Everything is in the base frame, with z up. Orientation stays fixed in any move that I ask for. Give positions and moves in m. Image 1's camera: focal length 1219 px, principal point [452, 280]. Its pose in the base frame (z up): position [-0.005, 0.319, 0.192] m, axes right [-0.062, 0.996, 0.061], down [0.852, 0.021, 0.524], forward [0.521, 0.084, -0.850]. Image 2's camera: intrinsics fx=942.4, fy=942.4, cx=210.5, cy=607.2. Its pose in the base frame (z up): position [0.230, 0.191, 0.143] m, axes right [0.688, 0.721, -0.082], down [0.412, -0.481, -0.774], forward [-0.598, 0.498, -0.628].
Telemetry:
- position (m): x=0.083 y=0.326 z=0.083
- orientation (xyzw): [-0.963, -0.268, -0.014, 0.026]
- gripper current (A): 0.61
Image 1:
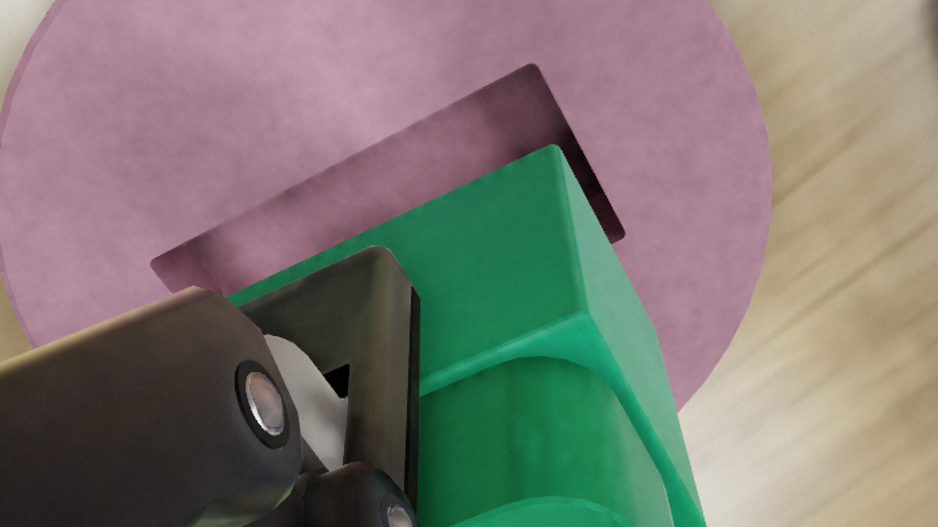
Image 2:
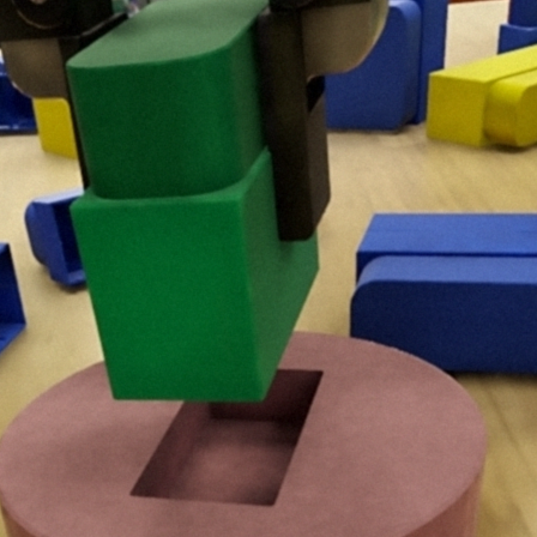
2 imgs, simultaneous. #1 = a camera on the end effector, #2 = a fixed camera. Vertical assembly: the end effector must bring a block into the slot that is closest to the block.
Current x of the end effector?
0.083 m
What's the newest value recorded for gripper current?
0.61 A
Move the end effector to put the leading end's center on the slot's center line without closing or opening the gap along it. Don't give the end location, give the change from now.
x=0.000 y=0.000 z=0.000
